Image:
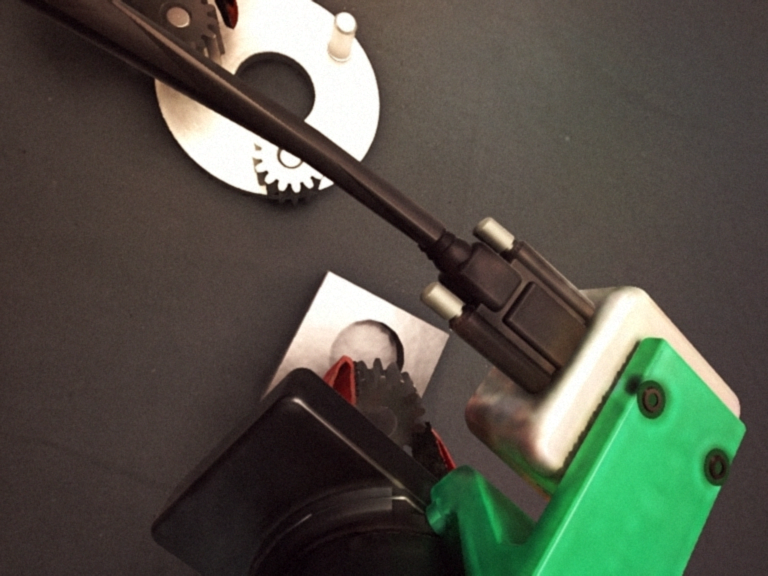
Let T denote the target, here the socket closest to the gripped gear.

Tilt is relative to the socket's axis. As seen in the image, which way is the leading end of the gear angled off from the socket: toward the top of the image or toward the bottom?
top
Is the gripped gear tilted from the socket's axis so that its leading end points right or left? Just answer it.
Right
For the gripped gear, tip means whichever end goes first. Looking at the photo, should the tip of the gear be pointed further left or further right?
It should be pointed further left.
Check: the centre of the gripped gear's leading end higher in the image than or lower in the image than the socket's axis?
Lower
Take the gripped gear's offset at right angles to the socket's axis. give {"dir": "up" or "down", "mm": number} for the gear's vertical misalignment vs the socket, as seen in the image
{"dir": "down", "mm": 15.5}
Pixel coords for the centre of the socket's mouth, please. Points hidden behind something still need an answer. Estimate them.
[367, 358]
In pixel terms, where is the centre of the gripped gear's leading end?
[374, 398]
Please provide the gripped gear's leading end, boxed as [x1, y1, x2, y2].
[331, 358, 415, 437]
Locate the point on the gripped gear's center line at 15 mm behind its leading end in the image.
[377, 412]
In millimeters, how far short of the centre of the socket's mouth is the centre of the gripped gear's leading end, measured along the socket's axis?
Unclear from nearly end-on: probably 16 to 39 mm. A side view would help.
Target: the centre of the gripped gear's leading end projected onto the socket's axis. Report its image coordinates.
[383, 366]
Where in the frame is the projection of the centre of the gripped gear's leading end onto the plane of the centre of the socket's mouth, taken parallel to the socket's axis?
[360, 384]
